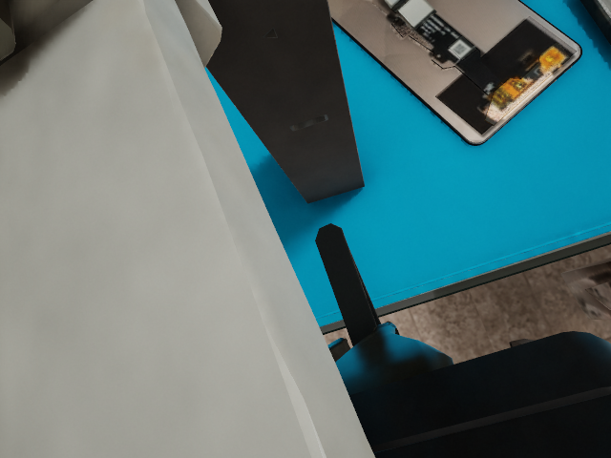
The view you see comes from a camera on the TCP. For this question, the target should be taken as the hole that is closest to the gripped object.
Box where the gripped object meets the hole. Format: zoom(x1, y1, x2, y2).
zoom(160, 40, 450, 330)
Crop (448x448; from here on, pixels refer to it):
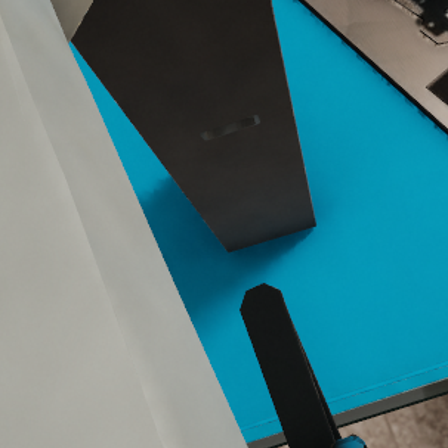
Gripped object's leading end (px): [256, 285]
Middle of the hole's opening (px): [230, 128]
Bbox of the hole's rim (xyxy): [204, 116, 255, 139]
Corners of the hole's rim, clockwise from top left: [204, 132], [253, 116], [255, 124], [207, 139]
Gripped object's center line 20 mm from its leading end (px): [292, 380]
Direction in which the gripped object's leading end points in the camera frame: [-0.35, -0.93, 0.15]
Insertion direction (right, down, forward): [-0.24, -0.94, 0.24]
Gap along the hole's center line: 34.6 mm
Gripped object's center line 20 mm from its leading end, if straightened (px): [282, 383]
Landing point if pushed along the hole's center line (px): [214, 132]

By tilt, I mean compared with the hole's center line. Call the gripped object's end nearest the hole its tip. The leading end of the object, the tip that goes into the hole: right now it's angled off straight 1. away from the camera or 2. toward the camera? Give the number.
2

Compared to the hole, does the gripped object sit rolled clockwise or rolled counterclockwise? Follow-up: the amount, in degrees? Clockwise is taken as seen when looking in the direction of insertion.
16° counterclockwise

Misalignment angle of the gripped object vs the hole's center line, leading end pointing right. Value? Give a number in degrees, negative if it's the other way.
-6

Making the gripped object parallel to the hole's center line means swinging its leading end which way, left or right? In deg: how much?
6° right

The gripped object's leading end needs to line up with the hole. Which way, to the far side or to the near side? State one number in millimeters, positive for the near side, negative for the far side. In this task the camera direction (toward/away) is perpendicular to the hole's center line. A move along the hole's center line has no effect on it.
0.1
